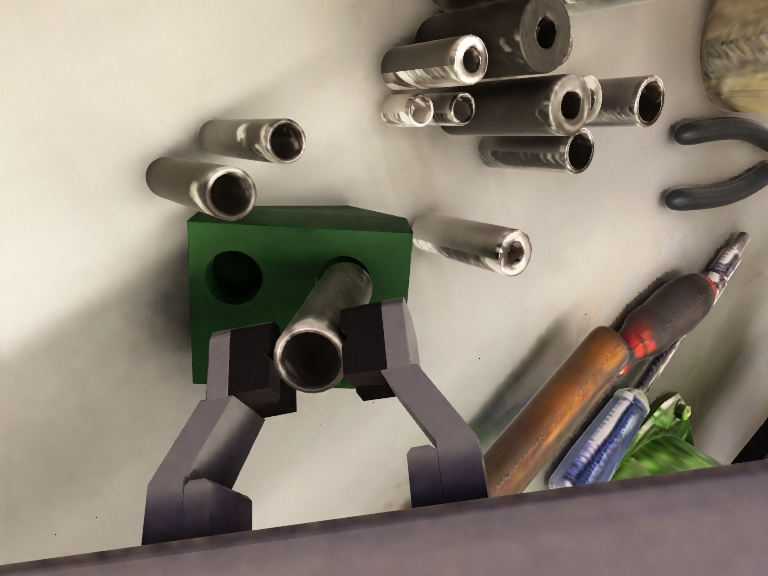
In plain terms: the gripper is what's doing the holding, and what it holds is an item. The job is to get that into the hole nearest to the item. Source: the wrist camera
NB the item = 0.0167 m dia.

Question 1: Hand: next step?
Swing the item's rear end 7.5 degrees right and 2.6 degrees away from the camera, pivoting on its leading end. Shift the item 1.2 mm left and 1.9 mm away from the camera. Then guide it straight in.

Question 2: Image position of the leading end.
x=346, y=286

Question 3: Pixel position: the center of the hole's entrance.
x=343, y=282

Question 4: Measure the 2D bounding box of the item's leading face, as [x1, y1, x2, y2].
[320, 261, 372, 311]

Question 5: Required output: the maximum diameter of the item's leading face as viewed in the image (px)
52

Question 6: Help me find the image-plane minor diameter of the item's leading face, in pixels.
50

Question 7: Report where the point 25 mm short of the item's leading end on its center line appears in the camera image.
x=335, y=309

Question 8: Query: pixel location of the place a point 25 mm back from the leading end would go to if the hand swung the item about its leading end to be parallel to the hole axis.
x=346, y=313

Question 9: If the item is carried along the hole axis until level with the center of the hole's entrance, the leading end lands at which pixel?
x=346, y=277

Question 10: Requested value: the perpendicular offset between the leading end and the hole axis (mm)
2.2
